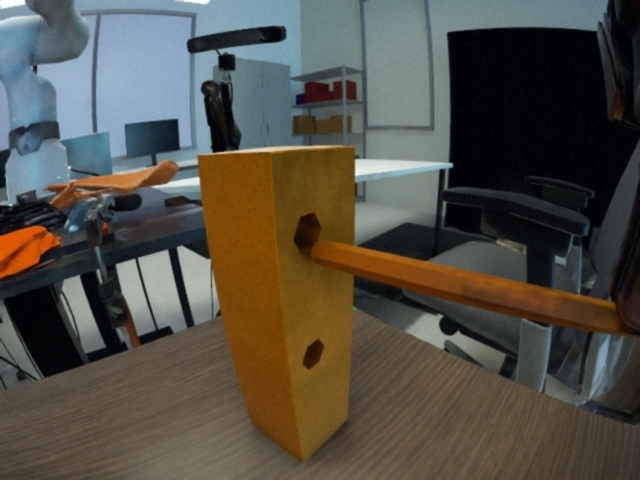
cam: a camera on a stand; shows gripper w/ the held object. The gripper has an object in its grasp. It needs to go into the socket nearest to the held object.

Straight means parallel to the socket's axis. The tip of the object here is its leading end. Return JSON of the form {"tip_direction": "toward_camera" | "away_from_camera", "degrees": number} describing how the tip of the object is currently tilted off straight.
{"tip_direction": "away_from_camera", "degrees": 3}
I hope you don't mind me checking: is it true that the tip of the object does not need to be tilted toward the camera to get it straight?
No
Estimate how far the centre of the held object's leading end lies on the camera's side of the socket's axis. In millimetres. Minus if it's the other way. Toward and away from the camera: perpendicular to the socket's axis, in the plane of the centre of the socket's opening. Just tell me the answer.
-2
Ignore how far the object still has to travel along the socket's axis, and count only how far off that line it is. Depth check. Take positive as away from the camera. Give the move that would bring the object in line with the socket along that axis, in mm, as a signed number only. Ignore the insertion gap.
-2
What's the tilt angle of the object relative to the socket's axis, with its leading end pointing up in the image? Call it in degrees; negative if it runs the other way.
-2
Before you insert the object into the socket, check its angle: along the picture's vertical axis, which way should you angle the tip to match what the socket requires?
Up
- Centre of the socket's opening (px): (308, 233)
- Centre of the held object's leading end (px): (317, 250)
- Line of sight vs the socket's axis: 50 degrees
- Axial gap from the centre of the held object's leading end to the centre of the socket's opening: 3 mm
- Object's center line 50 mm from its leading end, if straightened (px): (495, 300)
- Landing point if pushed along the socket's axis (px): (308, 248)
